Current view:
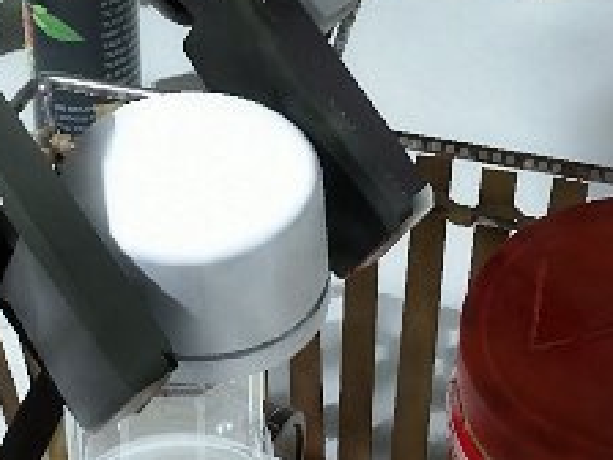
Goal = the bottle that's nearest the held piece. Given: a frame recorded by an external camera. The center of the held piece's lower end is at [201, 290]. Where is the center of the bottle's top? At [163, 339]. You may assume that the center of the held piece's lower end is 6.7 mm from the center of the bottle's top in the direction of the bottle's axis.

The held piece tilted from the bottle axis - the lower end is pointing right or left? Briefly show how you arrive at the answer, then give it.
Lower end at [201, 290]
20 mm back along its center line: [191, 166]
If it were straight, that would be at [196, 153]
The difference has a component of 5.3 px left
At about 8.6 px/mm, that's 5.3 / 8.6 = 0.6 mm
Its top leans asin(0.6 / 20) = 2° that way, so its lower end points right
Final answer: Right
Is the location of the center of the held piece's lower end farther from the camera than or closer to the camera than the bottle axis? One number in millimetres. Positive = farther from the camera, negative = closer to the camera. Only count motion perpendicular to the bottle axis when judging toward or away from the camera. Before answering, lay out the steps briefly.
Lower end at [201, 290], bottle at [163, 339]
Gap along the axis ≈ 6.7 mm
Pushed straight on, it lands at [202, 334]
Its miss has a component of 4.1 px farther from the camera
Scale that way ≈ 4.95 px/mm
Offset = 4.1 / 4.95 = 0.8 mm
Final answer: +0.8
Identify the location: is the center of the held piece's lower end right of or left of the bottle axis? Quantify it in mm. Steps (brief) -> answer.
Lower end at [201, 290], bottle at [163, 339]
Gap along the axis ≈ 6.7 mm
Pushed straight on, it lands at [202, 334]
Its miss has a component of 39.2 px right
Scale that way ≈ 8.01 px/mm
Offset = 39.2 / 8.01 = 4.9 mm
Final answer: 4.9 mm right
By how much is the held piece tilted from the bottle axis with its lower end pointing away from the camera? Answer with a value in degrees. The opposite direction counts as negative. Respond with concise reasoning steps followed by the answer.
If it were straight, the held piece would be seen about 53° from end-on
It's seen about 46° from end-on
Its top leans 53 - 46 = 7° closer to the camera, so its lower end points farther from the camera
Final answer: +7
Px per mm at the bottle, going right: 8.0
